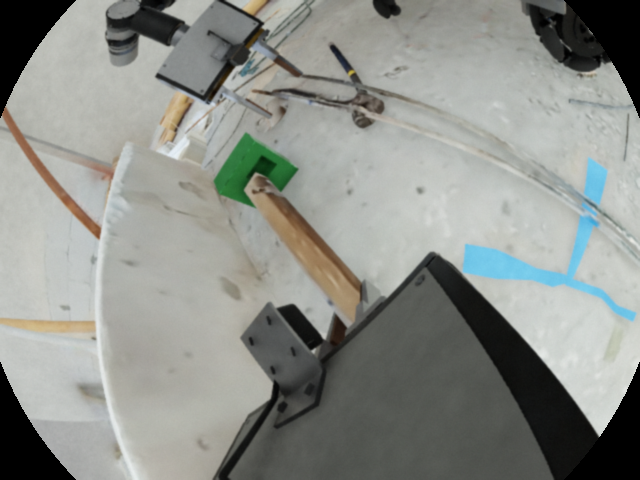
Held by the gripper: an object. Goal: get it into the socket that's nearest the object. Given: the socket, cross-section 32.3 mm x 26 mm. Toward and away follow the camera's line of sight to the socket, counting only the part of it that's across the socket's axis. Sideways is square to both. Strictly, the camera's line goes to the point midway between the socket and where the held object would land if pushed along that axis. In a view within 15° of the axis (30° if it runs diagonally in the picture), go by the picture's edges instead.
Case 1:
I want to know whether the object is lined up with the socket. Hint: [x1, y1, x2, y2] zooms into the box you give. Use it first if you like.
[200, 130, 310, 240]
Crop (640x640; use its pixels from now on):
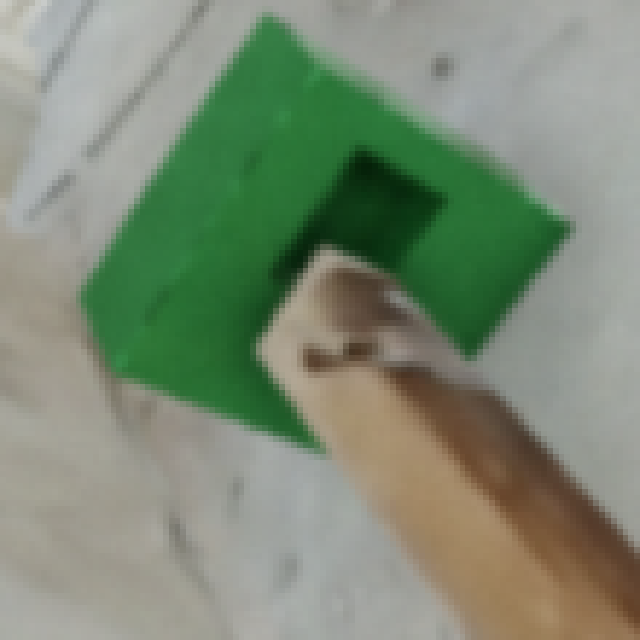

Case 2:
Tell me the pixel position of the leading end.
(323, 311)

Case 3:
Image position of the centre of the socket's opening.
(358, 236)

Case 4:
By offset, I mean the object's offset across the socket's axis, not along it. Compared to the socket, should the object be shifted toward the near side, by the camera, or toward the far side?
Toward the near side, 7 mm.

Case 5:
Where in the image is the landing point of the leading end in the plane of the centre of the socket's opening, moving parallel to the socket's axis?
(317, 304)

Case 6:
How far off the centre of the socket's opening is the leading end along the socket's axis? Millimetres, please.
3 mm

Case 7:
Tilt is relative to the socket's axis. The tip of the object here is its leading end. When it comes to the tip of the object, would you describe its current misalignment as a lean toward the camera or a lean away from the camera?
Toward

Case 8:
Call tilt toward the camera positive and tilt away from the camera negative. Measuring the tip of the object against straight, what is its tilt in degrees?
+3°
